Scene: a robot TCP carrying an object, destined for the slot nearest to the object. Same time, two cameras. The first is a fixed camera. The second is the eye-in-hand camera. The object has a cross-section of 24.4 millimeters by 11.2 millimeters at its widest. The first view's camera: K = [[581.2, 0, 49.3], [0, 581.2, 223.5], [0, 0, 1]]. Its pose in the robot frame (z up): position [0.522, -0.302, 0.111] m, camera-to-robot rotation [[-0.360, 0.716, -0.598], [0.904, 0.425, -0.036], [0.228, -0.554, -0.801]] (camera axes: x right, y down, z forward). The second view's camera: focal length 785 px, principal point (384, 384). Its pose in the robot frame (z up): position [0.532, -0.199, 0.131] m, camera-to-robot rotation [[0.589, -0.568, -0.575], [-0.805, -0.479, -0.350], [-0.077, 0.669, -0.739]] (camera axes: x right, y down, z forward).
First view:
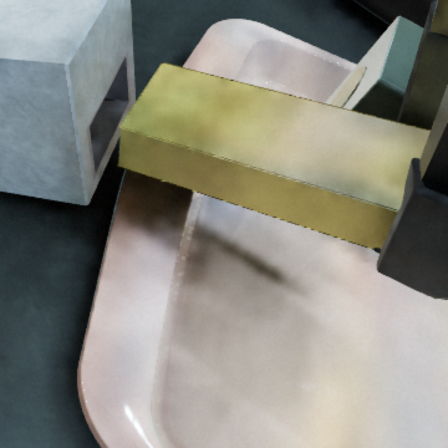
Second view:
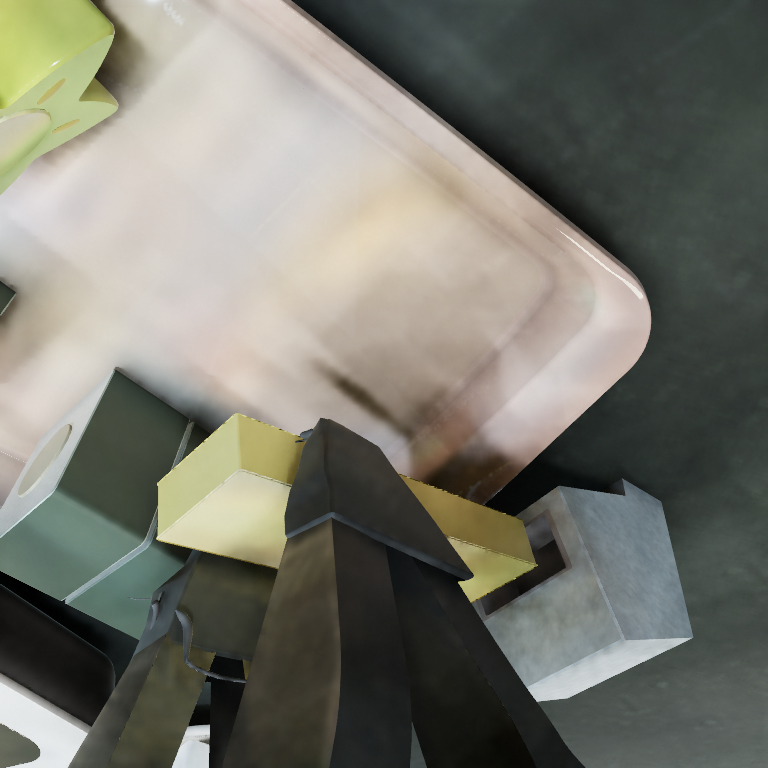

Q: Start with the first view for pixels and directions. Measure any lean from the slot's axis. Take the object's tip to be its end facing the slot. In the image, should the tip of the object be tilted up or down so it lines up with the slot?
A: down
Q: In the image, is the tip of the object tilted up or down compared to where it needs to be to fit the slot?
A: up
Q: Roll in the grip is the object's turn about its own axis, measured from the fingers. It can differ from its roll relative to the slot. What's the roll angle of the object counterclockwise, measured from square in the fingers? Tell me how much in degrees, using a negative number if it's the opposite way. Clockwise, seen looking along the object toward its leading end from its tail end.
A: 1
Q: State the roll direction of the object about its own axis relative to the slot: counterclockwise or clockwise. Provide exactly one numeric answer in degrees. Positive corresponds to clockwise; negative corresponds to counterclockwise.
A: 0
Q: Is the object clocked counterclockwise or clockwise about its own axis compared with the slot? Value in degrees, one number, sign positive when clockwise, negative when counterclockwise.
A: 0
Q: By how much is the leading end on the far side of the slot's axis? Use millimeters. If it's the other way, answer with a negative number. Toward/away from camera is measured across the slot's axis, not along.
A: 2.1
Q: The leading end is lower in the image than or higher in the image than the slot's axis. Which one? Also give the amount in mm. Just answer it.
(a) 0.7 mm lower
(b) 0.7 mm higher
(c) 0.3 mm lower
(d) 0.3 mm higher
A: b
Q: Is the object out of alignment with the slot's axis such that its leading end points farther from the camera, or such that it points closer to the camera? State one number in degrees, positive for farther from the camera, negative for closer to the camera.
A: 1
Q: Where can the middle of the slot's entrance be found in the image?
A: (111, 113)
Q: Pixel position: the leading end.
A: (139, 113)
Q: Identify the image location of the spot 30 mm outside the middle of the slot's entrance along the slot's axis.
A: (253, 129)
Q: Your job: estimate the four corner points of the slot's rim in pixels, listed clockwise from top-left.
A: (126, 55), (128, 101), (95, 173), (89, 127)
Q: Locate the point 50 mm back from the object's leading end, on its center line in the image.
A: (384, 183)
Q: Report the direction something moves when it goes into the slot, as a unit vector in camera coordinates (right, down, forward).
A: [-0.92, -0.17, 0.35]
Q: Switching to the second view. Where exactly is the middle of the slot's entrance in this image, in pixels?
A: (514, 566)
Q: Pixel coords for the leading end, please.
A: (489, 566)
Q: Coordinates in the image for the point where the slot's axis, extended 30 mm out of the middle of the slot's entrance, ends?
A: (416, 561)
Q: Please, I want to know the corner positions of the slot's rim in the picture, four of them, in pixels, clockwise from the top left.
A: (469, 565), (544, 514), (566, 567), (486, 616)
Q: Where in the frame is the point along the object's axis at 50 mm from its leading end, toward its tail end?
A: (318, 514)
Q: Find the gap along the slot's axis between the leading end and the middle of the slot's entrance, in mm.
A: 5.8 mm
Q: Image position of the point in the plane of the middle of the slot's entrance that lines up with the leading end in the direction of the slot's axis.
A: (507, 567)
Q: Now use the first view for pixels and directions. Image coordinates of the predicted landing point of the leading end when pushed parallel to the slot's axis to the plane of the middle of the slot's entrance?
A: (114, 110)
